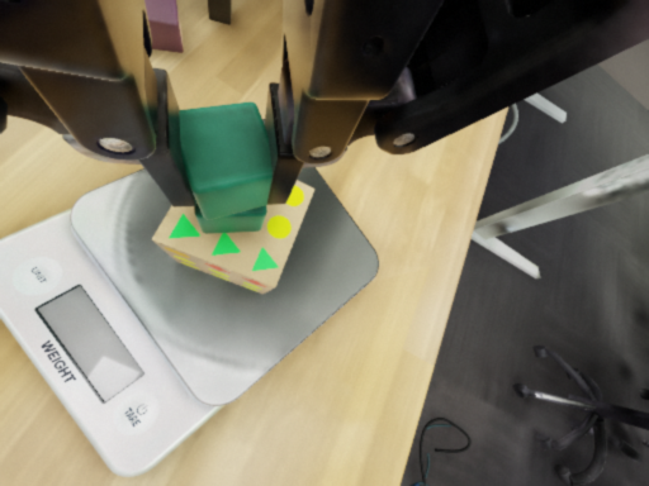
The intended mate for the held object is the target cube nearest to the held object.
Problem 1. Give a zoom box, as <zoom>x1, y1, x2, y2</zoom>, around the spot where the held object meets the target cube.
<zoom>160, 120, 310, 270</zoom>
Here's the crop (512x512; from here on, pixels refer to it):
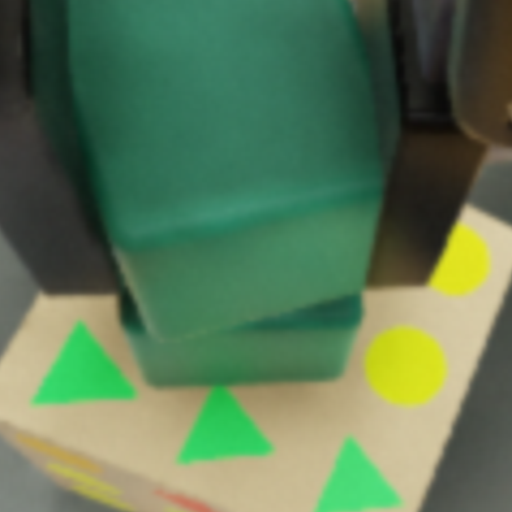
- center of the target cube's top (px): [240, 214]
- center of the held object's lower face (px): [241, 211]
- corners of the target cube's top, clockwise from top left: [109, 103], [346, 115], [366, 320], [118, 326]
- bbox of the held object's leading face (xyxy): [82, 88, 390, 350]
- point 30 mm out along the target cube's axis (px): [237, 48]
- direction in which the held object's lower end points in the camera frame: [-0.28, 0.24, 0.93]
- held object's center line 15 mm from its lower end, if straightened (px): [239, 141]
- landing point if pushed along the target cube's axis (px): [241, 213]
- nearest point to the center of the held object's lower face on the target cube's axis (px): [240, 212]

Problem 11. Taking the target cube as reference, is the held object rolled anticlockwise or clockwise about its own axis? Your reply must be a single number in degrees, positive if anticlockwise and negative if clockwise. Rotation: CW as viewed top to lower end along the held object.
+14

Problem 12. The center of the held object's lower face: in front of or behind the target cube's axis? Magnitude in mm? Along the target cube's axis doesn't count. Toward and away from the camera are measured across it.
0.0 mm

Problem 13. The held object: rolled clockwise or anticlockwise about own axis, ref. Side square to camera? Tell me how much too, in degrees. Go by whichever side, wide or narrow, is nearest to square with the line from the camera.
12° anticlockwise

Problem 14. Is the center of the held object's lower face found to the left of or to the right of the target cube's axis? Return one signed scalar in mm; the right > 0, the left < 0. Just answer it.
+0.1

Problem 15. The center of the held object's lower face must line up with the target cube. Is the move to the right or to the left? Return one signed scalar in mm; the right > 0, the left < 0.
-0.1

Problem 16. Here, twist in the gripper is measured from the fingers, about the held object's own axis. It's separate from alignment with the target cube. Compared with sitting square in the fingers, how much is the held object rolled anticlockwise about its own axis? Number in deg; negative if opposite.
+14

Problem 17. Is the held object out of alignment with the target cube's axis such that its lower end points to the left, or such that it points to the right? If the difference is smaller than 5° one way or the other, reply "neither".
neither

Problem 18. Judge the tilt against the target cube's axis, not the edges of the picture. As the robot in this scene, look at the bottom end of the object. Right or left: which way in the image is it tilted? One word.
right
